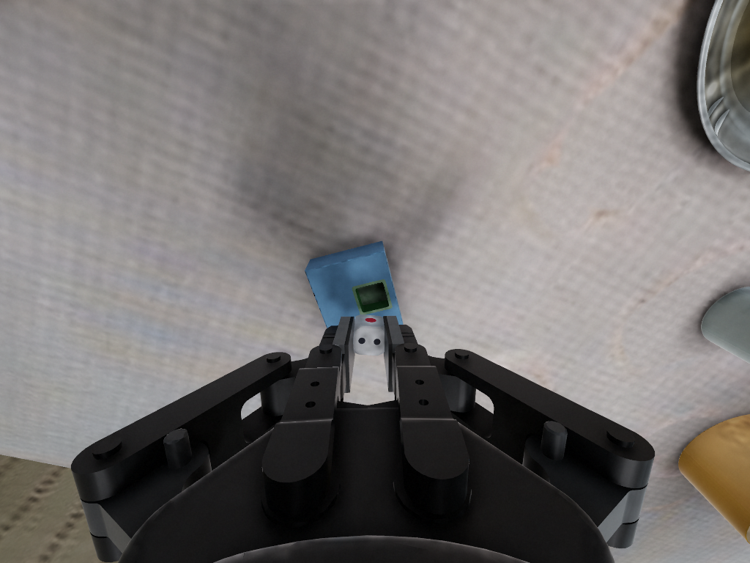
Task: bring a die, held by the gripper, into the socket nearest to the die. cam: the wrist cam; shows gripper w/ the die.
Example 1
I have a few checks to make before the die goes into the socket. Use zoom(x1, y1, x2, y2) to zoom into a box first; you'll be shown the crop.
zoom(320, 240, 430, 350)
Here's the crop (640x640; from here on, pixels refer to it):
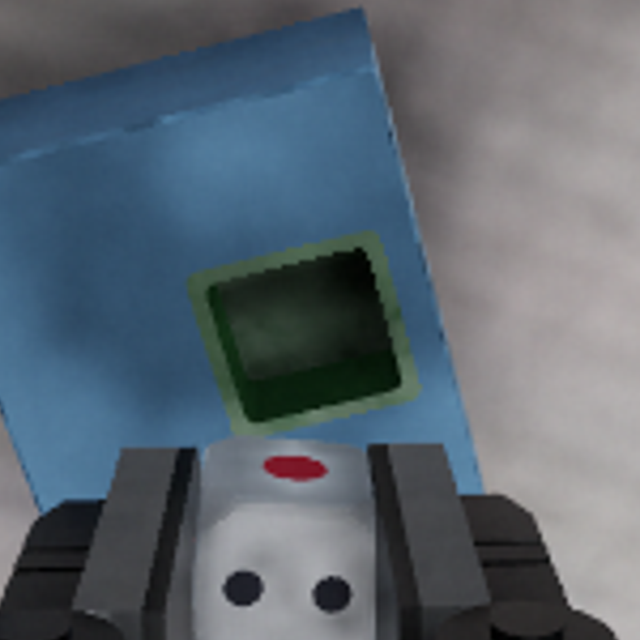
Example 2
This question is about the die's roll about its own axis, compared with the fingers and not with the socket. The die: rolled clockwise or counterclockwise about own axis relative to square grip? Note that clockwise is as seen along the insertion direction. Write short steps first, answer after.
Across its leading end, its midline runs from (198, 510) to (371, 523)
Square in the fingers, that would run from (198, 518) to (372, 514)
So it's rolled about 6° clockwise
Final answer: Clockwise
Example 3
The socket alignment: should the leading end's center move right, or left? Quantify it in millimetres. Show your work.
Leading end at (285, 516), socket at (305, 338)
Gap along the axis ≈ 21.1 mm
Pushed straight in, it lands at (282, 402)
Its miss has a component of 24.8 px left
Scale that way ≈ 9.63 px/mm
Offset = 24.8 / 9.63 = 2.6 mm
Final answer: 2.6 mm right
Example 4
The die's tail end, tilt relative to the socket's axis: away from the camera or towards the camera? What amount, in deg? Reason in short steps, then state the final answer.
If it were straight, the die would be seen about 34° from end-on
It's seen about 24° from end-on
Its tail end leans 34 - 24 = 10° towards the camera, so its leading end points away from the camera
Final answer: 10° towards
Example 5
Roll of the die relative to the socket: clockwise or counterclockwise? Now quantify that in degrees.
20° clockwise
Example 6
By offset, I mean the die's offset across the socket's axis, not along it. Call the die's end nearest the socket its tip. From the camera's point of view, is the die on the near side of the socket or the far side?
The far side.
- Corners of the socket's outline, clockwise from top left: (202, 286), (365, 245), (404, 388), (247, 426)
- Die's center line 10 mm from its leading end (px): (286, 564)
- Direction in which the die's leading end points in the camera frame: [-0.03, -0.26, 0.96]
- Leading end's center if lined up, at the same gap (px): (310, 446)
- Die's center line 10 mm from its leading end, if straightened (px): (286, 580)
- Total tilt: 10°
